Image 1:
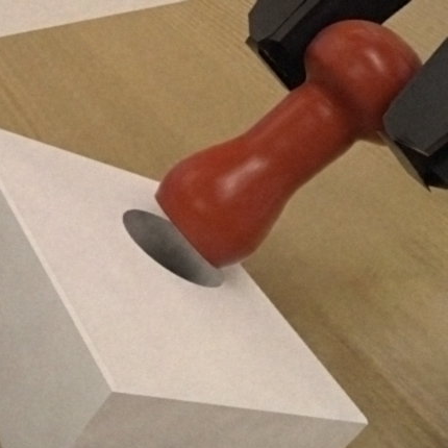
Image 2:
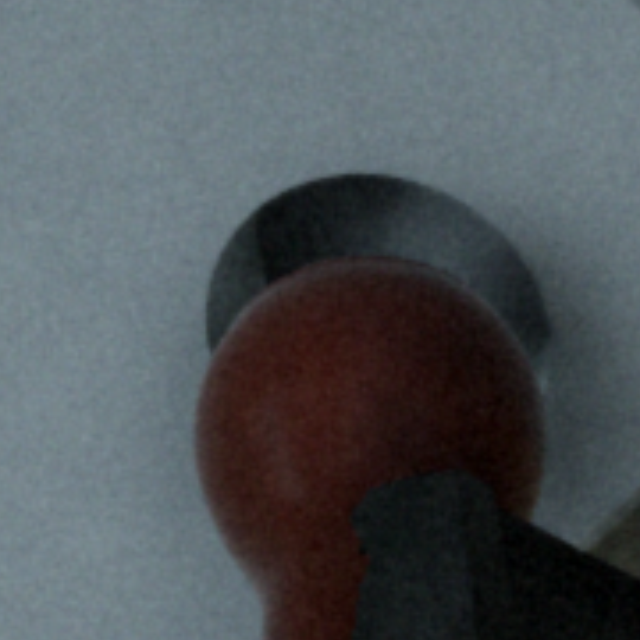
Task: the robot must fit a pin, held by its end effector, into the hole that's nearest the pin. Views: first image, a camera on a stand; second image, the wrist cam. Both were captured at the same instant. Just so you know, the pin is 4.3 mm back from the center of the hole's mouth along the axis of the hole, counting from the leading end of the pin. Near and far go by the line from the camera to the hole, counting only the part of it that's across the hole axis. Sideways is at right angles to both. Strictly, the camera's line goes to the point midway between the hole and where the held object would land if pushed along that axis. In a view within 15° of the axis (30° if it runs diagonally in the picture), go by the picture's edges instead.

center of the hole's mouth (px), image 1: (173, 247)
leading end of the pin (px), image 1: (185, 232)
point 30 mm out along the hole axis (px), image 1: (255, 135)
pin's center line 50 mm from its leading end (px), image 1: (373, 76)
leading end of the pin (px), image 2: (364, 366)
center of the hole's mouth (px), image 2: (376, 338)
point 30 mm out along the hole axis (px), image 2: (288, 542)
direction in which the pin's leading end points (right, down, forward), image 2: [-0.06, -0.75, 0.66]
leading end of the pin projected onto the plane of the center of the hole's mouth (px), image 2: (375, 340)
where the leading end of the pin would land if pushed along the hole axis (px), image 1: (174, 247)
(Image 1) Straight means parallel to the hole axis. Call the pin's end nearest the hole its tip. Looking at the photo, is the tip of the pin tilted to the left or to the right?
To the left.
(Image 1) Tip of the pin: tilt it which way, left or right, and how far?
14° to the right
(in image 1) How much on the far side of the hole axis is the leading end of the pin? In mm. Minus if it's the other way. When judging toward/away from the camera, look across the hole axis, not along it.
-0.1
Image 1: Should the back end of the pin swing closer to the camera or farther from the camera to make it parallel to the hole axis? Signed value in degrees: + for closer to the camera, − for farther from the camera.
14
